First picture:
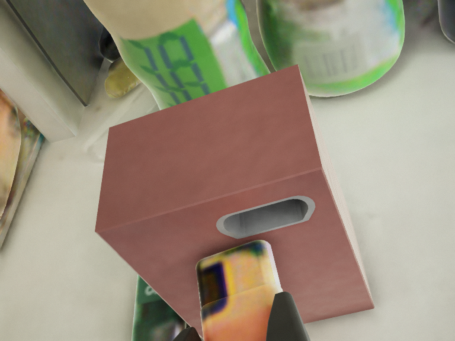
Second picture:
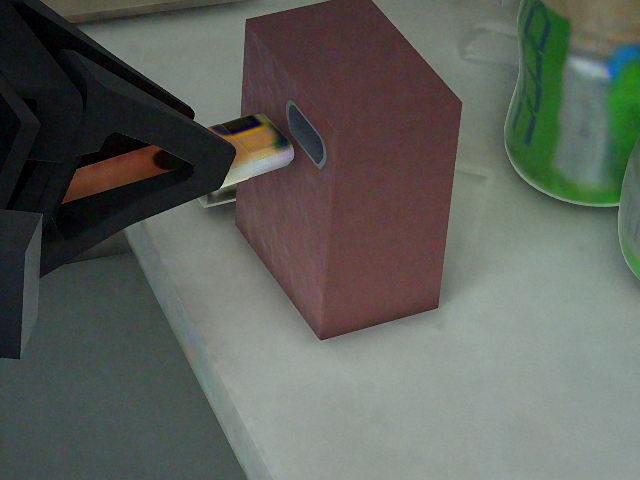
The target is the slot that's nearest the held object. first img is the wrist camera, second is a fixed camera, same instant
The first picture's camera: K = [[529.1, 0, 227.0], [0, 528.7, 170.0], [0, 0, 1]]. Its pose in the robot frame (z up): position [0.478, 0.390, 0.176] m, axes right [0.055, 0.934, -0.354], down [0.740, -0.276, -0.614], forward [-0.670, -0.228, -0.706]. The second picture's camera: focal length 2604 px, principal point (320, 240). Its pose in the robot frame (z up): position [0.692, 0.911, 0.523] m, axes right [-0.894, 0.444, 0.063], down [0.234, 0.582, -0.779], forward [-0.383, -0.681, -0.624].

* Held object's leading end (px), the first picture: (233, 256)
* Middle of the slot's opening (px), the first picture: (266, 218)
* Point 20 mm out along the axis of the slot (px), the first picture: (274, 284)
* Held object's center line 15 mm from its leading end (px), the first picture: (242, 303)
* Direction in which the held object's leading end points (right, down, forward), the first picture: [-0.15, -0.72, 0.68]
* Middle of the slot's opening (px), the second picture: (305, 134)
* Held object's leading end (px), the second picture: (276, 137)
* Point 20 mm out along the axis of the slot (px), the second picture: (244, 149)
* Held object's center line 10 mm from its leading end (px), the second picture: (247, 147)
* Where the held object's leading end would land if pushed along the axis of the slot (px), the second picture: (285, 135)
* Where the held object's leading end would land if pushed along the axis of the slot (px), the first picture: (232, 247)

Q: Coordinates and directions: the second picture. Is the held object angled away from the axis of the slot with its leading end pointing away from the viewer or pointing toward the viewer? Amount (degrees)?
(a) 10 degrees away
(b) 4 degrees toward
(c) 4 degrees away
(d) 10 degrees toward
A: c

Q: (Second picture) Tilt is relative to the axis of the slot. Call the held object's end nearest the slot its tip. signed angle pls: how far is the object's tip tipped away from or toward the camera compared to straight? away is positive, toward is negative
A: +4°

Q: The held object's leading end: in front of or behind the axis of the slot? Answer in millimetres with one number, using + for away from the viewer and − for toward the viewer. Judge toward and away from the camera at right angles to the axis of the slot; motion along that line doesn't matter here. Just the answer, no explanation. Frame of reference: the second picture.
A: 16

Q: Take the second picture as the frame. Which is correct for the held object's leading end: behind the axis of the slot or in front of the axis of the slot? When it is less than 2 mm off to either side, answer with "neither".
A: Behind

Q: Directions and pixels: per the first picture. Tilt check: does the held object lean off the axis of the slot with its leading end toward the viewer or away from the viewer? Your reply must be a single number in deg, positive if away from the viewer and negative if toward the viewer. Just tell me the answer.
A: 1
